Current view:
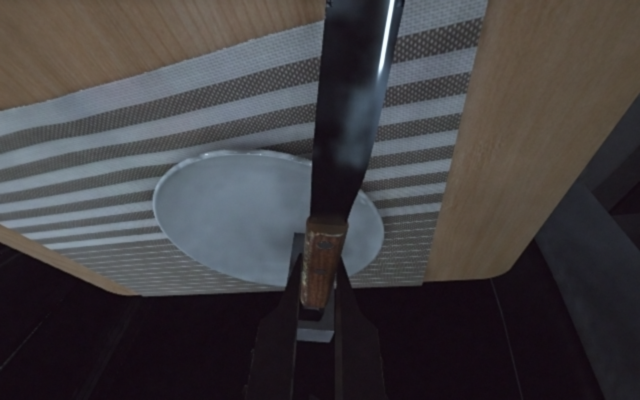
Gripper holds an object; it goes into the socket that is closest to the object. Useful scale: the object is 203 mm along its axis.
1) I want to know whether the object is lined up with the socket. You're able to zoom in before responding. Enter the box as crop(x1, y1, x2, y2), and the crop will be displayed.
crop(260, 240, 370, 350)
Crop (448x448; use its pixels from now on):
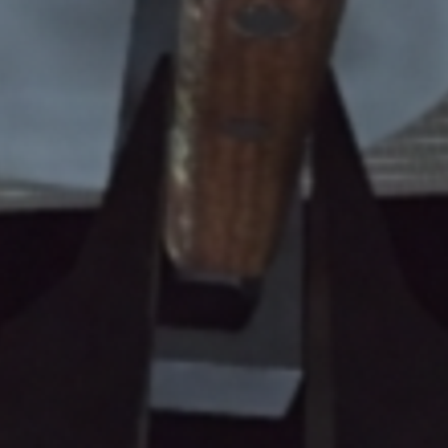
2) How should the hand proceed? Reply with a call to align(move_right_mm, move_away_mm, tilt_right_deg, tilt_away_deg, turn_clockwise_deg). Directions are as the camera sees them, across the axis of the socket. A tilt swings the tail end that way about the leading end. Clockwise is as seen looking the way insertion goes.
align(-3.4, 0.3, 0, 5, 0)
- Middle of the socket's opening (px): [197, 279]
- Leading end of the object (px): [222, 238]
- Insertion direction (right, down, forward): [-0.08, 0.68, 0.73]
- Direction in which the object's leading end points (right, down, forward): [-0.07, 0.62, 0.78]
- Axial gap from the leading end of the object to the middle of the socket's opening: 23.3 mm
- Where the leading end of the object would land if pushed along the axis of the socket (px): [215, 283]
